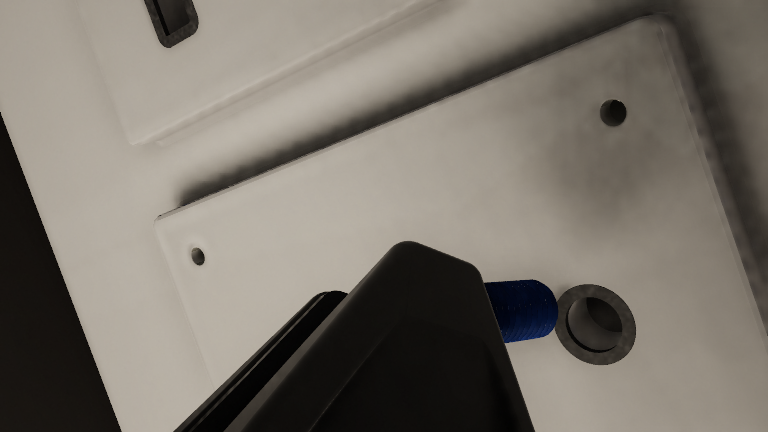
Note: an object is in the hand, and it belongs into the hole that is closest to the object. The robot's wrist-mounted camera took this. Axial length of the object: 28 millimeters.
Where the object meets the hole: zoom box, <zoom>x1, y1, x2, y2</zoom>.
<zoom>400, 162, 670, 432</zoom>
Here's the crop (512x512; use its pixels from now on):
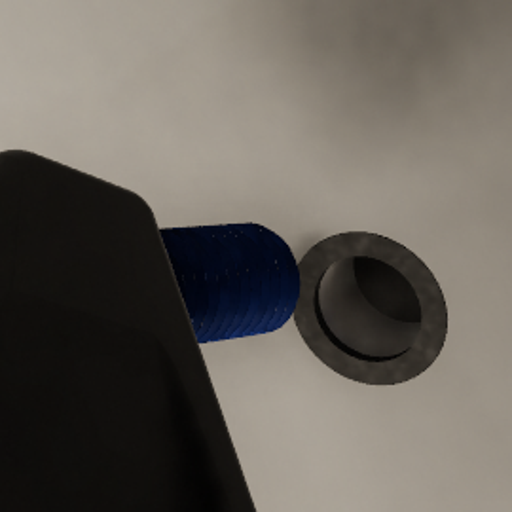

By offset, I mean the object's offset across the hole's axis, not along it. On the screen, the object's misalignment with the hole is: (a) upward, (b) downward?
(a) upward

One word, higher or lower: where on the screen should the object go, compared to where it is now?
lower

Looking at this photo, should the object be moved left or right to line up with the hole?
It should be moved right.

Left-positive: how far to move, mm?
-4 mm

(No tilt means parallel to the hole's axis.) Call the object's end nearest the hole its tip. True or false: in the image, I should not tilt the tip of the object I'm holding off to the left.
False

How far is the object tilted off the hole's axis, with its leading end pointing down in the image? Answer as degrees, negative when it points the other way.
13

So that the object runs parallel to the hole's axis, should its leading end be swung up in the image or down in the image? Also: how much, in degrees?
13 deg up
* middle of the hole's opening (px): (366, 309)
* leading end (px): (252, 278)
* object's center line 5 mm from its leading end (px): (213, 282)
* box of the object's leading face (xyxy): [205, 222, 301, 334]

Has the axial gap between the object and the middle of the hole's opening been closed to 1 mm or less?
no
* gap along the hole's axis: 13 mm
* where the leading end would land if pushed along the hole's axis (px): (317, 226)
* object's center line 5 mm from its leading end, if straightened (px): (223, 301)
